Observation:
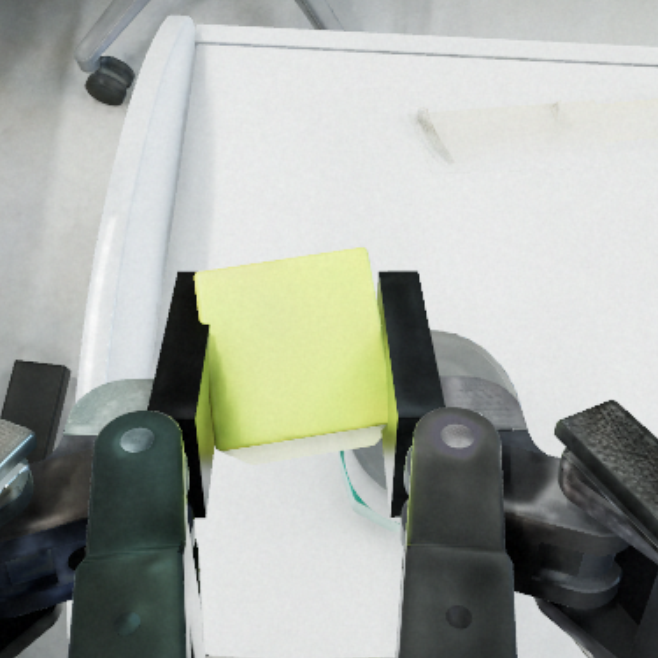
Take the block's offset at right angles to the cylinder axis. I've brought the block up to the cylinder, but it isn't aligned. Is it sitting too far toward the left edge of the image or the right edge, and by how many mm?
The left edge, 30.7 mm
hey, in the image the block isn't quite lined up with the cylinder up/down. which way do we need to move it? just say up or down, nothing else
down
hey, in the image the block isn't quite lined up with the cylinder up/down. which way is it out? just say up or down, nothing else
up
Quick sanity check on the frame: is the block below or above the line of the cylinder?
Above
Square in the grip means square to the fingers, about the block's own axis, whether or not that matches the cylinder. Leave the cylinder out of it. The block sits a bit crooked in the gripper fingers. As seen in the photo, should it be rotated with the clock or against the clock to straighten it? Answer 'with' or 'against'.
with
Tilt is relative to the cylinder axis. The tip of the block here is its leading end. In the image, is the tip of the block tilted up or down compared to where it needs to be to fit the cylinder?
up
